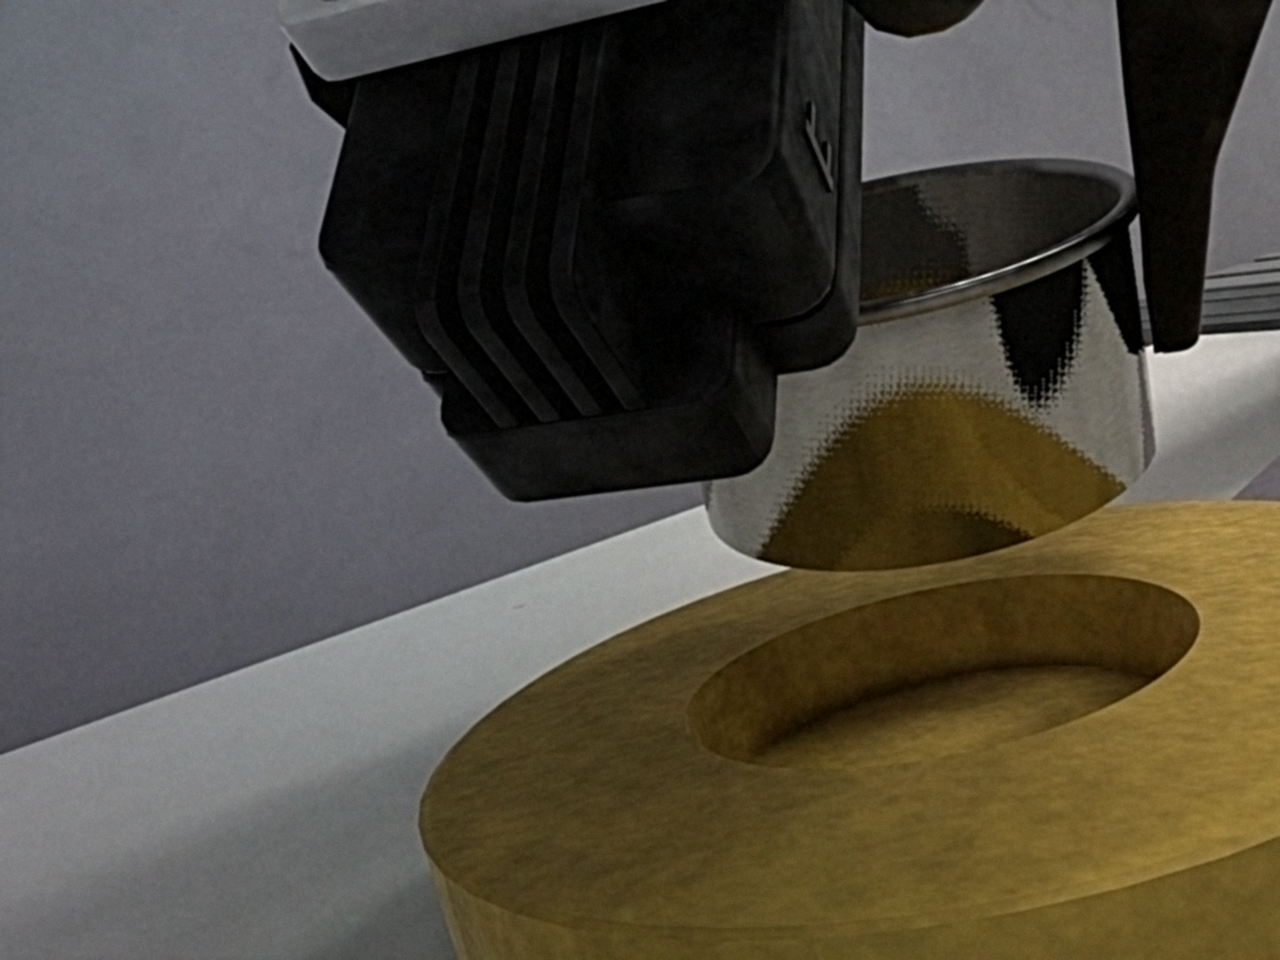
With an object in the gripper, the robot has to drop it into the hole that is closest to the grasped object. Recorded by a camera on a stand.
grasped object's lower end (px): (924, 465)
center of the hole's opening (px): (932, 659)
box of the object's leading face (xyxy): [708, 380, 1156, 571]
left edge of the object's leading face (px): (707, 509)
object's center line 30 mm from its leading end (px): (885, 271)
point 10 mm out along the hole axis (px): (915, 587)
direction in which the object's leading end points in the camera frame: [0.24, 0.90, 0.35]
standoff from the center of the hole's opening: 19.3 mm
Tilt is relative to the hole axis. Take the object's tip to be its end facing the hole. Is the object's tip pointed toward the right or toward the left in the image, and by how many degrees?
Toward the left, 2°
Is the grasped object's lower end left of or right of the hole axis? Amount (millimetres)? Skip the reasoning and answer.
right, 5.0 mm
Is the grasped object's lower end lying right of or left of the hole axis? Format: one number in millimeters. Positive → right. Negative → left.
+5.0
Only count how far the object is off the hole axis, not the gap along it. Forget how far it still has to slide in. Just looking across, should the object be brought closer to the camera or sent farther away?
closer
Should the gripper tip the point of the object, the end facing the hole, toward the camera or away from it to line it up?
Toward the camera
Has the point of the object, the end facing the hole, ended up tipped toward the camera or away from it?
Away from it
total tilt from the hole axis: 12°
